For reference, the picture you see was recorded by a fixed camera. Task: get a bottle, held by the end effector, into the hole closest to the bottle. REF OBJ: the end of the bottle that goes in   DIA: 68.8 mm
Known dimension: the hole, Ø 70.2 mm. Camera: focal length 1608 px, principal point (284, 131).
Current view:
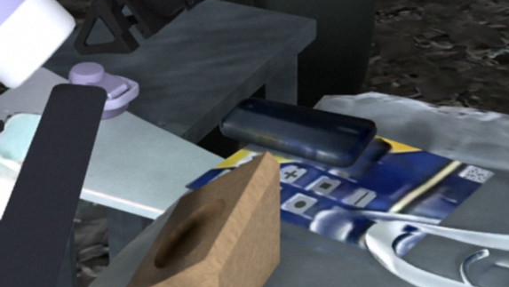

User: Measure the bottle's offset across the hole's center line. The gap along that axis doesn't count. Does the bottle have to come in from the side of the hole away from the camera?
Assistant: Yes
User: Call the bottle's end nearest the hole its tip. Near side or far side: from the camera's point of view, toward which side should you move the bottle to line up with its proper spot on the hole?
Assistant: Near side
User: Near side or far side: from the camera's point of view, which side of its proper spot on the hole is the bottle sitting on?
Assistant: Far side
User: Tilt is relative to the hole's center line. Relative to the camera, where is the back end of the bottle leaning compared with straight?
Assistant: Away from the camera
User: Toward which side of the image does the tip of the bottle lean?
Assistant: Right
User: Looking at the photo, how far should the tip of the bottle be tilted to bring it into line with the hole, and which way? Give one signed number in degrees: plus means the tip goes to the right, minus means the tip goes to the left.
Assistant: -3°
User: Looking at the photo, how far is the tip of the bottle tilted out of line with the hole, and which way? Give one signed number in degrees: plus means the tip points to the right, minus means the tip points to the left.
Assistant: 3°
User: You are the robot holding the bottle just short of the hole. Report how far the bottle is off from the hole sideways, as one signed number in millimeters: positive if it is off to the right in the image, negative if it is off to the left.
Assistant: +13.5 mm
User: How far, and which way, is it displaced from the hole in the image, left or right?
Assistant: 13.5 mm right
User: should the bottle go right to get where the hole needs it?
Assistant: no
